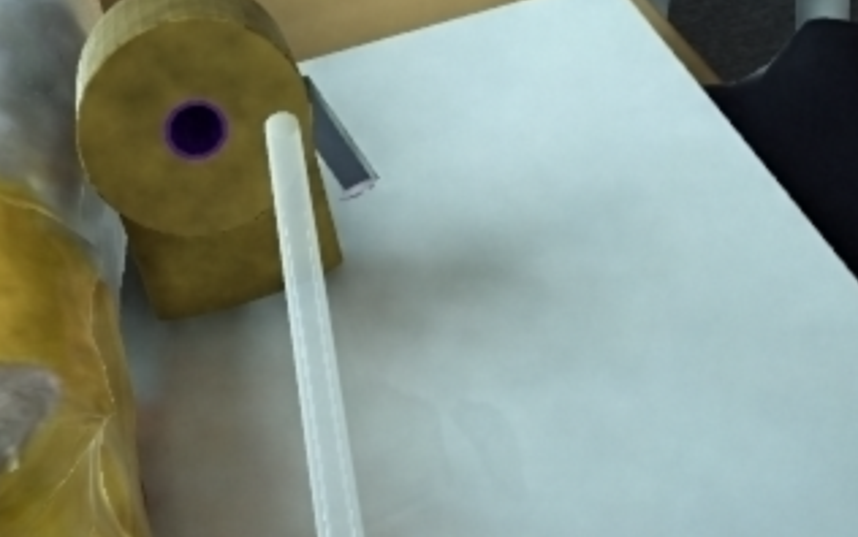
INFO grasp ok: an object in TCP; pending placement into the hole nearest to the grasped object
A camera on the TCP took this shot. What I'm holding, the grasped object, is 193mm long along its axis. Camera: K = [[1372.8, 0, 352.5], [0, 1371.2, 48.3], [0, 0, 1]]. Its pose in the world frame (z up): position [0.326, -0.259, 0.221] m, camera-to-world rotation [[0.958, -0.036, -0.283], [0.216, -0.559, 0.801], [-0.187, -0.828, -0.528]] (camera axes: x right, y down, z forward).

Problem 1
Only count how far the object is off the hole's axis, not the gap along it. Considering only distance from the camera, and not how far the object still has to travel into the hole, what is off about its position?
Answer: It is too close to the camera
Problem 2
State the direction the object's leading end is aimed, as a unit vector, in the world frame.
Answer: [-0.33, 0.94, 0.10]
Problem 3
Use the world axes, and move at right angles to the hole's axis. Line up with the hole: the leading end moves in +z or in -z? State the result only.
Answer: -z
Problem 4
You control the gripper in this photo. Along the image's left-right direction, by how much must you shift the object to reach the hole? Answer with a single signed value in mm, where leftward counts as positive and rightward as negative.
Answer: +15 mm
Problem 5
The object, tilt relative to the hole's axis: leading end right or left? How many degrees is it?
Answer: Right, 6°
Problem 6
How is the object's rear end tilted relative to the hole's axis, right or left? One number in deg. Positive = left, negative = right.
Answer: 6
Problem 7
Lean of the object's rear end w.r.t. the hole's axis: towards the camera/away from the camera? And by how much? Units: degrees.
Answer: Away, 17°
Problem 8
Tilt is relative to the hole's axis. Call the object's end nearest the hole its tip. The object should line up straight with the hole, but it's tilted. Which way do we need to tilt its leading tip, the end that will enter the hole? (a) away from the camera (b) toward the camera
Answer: a
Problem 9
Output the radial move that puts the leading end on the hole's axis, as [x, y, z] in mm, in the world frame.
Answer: [-13.3, -6.6, -0.8]
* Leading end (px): (281, 125)
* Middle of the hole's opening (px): (196, 130)
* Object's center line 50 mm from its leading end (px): (313, 343)
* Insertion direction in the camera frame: [-0.18, -0.31, 0.93]
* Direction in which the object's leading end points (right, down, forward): [-0.13, -0.59, 0.79]
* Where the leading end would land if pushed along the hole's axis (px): (274, 103)
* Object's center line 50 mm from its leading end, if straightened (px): (328, 253)
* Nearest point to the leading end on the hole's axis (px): (200, 153)
